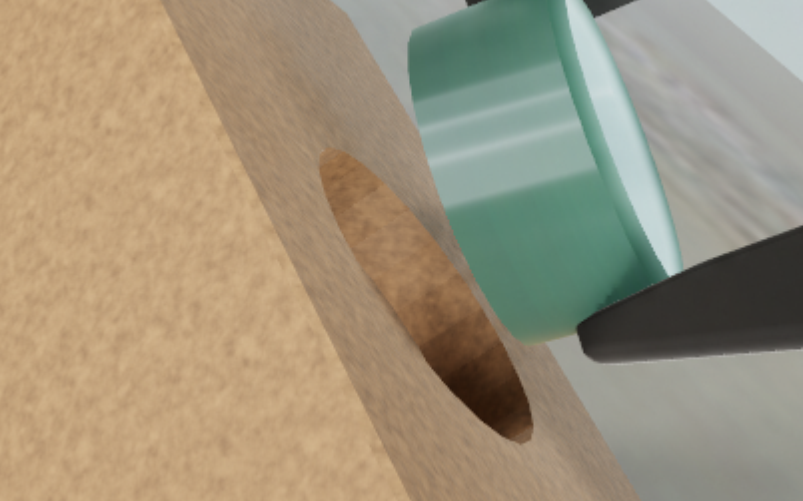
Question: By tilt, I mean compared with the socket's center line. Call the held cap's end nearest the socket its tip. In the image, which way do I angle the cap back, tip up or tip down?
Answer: Tip down

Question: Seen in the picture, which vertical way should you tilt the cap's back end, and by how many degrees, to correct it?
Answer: Up, 15°

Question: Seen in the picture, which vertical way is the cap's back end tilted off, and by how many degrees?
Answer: Down, 15°

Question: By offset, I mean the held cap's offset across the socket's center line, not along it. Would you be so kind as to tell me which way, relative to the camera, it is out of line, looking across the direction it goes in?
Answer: Toward the camera

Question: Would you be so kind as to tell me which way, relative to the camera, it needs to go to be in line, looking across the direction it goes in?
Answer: Away from the camera

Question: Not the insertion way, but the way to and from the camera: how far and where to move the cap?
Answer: 1 mm farther from the camera

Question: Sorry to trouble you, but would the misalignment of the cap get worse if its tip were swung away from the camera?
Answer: Yes

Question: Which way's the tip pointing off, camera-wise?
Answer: Away from the camera.

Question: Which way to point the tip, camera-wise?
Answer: Toward the camera.

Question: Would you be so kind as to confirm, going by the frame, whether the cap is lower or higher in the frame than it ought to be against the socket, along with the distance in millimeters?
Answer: Higher, 5 mm

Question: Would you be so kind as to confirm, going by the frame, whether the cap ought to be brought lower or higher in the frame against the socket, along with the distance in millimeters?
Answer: Lower, 5 mm

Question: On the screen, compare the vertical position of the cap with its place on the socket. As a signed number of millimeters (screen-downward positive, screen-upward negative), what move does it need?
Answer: +5 mm
